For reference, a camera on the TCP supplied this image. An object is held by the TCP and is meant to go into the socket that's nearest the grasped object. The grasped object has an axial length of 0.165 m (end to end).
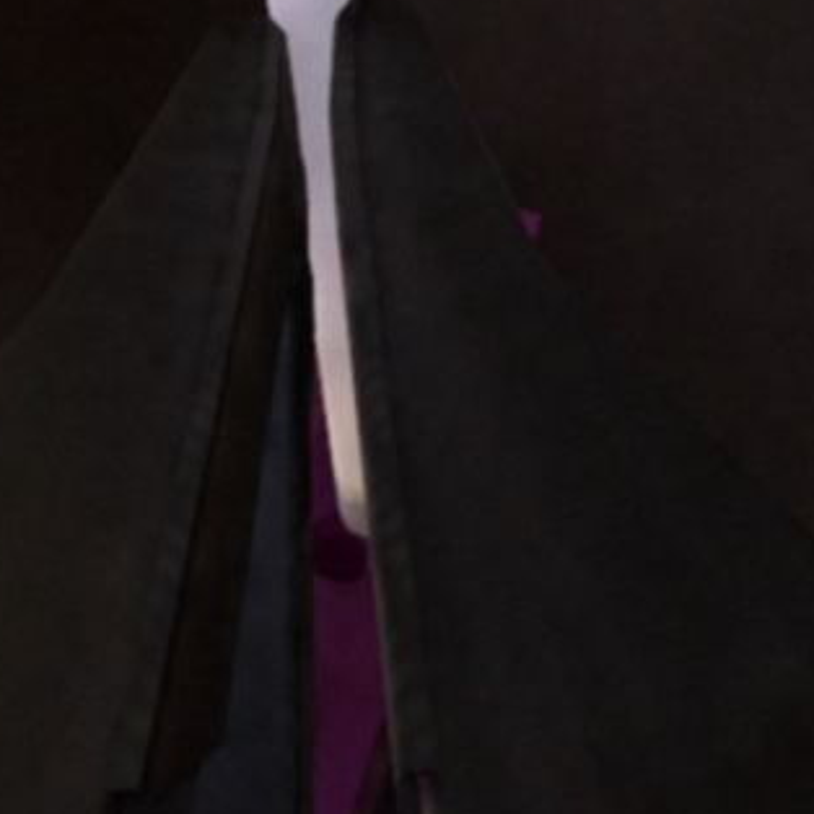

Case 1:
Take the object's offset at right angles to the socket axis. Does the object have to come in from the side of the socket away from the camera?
Yes
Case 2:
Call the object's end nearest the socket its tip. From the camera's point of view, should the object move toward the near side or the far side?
Toward the near side.
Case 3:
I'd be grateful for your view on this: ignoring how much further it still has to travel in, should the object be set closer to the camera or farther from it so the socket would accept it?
closer
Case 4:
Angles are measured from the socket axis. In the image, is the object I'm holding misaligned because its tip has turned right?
Yes
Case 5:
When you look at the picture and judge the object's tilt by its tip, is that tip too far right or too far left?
The tip is too far right.
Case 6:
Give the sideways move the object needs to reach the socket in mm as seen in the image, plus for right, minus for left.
-3 mm
